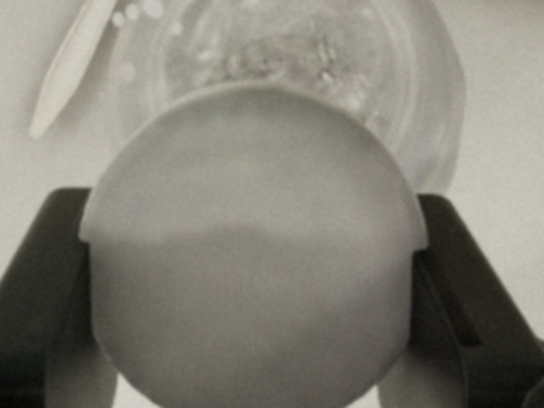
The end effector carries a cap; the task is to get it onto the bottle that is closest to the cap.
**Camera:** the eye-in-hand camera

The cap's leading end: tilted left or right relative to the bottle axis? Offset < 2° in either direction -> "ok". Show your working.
Leading end at (253, 234)
10 mm back along its center line: (252, 261)
If it were straight, that would be at (251, 260)
The difference has a component of 1.4 px right
At about 11.8 px/mm, that's 1.4 / 11.8 = 0.1 mm
Its tail end leans asin(0.1 / 10) = 1° that way, so its leading end points left
Final answer: ok
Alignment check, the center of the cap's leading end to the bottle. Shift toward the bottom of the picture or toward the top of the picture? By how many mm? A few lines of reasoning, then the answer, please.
Leading end at (253, 234), bottle at (289, 142)
Gap along the axis ≈ 24.6 mm
Pushed straight on, it lands at (257, 188)
Its miss has a component of 46.3 px toward the bottom of the picture
Scale that way ≈ 8.3 px/mm
Offset = 46.3 / 8.3 = 5.6 mm
Final answer: Up, 5.6 mm
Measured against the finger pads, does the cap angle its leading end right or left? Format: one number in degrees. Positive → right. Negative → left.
1
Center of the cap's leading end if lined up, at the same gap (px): (294, 176)
